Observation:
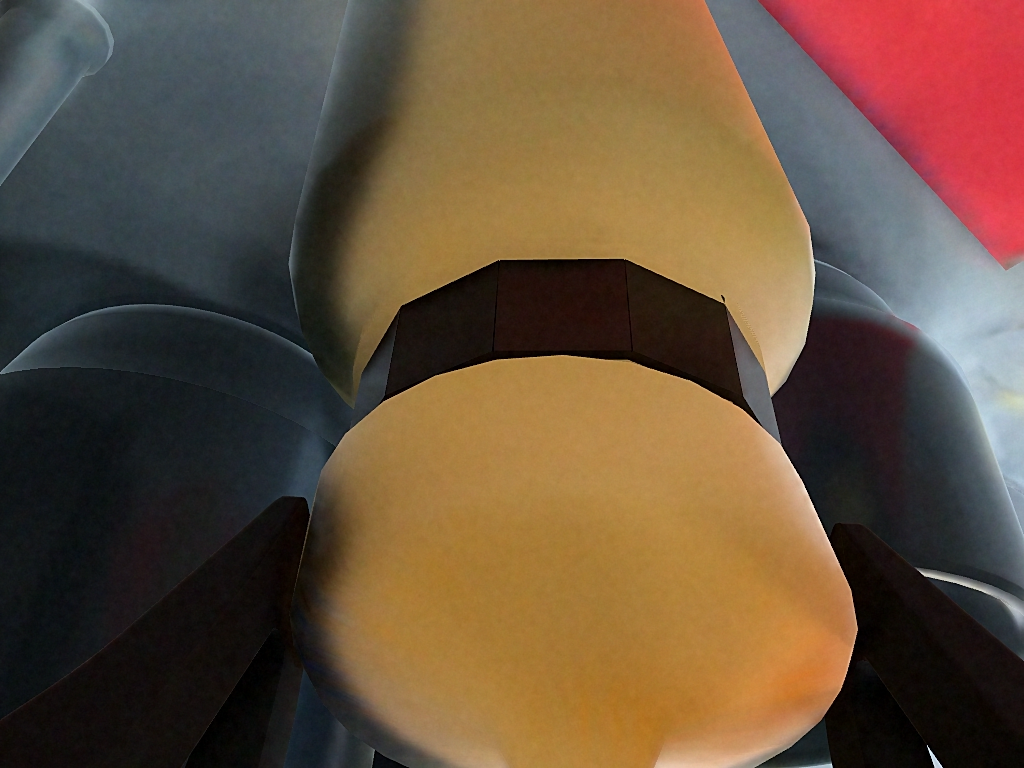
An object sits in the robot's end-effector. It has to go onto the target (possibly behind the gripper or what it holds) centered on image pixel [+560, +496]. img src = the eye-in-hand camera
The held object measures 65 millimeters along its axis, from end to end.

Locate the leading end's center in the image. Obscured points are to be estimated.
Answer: [558, 550]
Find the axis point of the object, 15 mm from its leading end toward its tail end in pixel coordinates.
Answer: [560, 657]
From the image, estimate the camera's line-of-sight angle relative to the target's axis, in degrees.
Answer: 56
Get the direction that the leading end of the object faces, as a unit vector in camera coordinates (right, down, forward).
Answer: [0.03, -0.63, 0.77]
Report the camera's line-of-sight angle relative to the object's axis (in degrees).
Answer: 51
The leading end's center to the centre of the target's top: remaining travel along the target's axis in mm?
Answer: 6.6 mm
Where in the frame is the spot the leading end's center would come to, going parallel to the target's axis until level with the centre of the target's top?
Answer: [558, 505]
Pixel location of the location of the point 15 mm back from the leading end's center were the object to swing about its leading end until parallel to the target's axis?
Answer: [558, 667]
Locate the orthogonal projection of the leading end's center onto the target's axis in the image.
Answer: [560, 541]
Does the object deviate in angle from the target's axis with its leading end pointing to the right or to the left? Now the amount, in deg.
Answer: 1 degree left
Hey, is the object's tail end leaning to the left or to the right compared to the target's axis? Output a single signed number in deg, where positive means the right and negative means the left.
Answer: 1
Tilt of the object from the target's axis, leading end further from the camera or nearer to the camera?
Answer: Further
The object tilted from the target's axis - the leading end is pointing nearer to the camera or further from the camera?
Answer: Further
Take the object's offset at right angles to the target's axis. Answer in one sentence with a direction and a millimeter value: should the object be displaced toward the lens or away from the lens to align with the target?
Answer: It should be displaced 2.3 mm toward the lens.
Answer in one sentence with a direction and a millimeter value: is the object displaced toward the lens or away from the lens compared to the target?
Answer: It is displaced 2.3 mm away from the lens.
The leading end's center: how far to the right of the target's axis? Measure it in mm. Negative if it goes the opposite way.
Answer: -0.2
